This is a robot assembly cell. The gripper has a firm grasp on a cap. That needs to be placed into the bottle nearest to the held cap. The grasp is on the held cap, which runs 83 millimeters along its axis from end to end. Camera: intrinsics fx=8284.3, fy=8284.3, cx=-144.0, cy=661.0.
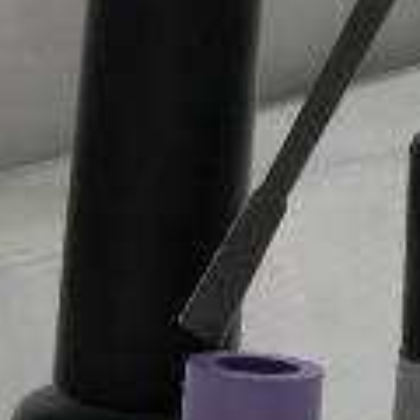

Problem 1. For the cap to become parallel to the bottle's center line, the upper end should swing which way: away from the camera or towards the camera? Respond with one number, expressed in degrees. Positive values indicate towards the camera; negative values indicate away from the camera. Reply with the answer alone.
-1

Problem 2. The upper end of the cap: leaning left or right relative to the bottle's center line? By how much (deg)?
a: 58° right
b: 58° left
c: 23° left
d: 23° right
d

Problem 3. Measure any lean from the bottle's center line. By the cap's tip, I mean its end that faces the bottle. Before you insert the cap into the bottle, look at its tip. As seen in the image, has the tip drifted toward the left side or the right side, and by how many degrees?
The left side, 23 degrees

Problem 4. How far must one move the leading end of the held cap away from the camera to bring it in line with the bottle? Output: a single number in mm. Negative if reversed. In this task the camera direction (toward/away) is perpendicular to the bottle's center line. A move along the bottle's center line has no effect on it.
0.9

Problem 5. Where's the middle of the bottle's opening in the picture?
(255, 365)

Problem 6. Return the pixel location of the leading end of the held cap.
(199, 332)

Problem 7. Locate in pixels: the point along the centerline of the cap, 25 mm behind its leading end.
(345, 59)

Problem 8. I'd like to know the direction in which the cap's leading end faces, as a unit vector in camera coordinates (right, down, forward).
[-0.45, 0.86, 0.24]

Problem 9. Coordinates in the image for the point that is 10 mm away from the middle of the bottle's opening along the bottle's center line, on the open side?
(265, 243)

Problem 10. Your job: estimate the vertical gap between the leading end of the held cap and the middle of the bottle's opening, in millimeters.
2.5 mm

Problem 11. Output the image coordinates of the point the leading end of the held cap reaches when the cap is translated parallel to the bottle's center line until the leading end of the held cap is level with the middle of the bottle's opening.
(197, 362)

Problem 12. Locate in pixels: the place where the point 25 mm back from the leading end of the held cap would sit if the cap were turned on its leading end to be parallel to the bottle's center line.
(224, 24)

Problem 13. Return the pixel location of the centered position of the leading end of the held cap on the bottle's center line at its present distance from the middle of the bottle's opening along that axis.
(258, 335)
